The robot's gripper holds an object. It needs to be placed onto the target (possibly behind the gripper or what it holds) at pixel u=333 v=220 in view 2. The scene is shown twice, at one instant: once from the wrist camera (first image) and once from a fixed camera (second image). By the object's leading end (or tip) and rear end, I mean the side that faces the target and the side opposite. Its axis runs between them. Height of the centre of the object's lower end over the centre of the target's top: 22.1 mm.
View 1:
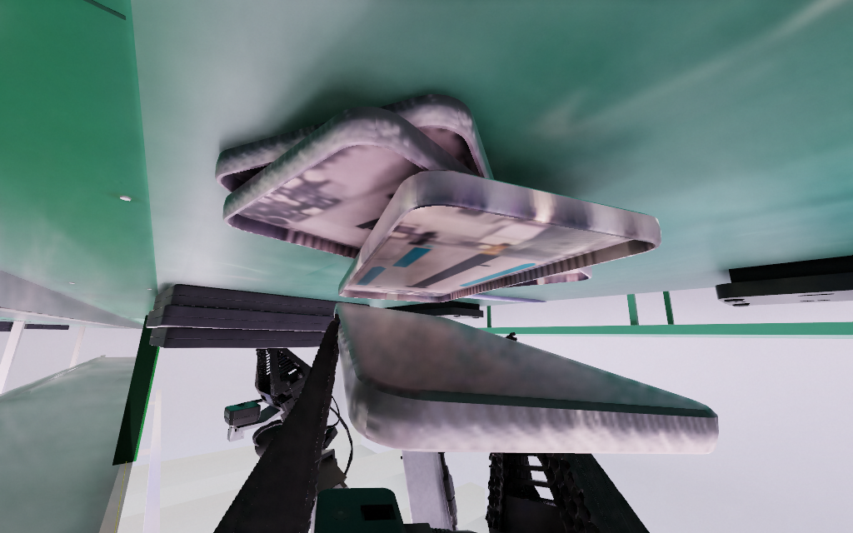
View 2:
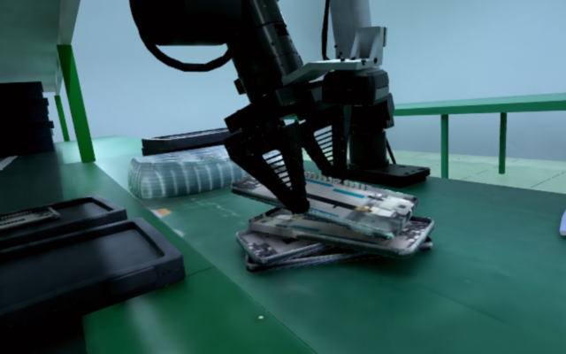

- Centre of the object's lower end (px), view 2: (319, 198)

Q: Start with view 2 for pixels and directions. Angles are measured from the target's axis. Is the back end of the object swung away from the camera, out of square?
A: No

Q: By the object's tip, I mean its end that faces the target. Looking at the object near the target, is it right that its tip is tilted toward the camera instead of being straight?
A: No

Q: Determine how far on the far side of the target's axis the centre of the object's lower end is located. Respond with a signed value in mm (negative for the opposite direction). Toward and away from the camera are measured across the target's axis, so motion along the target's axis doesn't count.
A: 1.4

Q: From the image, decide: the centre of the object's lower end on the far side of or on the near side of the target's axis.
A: Far side
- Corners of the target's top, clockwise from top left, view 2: (243, 222), (287, 201), (436, 218), (409, 251)
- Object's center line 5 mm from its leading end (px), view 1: (430, 340)
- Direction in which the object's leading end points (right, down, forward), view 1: [0.16, -0.98, 0.09]
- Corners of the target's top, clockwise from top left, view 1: (411, 194), (680, 244), (439, 303), (336, 296)
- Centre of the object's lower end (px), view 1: (432, 328)
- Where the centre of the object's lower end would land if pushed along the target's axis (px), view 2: (320, 220)
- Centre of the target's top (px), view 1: (434, 281)
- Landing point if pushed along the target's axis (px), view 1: (433, 276)
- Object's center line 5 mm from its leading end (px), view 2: (319, 193)

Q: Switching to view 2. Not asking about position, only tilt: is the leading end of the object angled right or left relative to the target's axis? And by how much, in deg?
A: Left, 6 degrees

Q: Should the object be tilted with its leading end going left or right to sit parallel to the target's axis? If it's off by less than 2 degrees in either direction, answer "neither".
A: Right
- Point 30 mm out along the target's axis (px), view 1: (433, 346)

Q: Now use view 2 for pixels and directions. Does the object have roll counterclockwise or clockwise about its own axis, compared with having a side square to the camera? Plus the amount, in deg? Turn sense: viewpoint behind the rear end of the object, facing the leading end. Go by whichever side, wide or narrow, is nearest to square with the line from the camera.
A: Clockwise, 28 degrees

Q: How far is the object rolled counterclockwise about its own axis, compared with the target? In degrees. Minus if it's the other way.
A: 2

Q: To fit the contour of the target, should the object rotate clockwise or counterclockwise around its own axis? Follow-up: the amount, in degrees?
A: Clockwise, 2 degrees
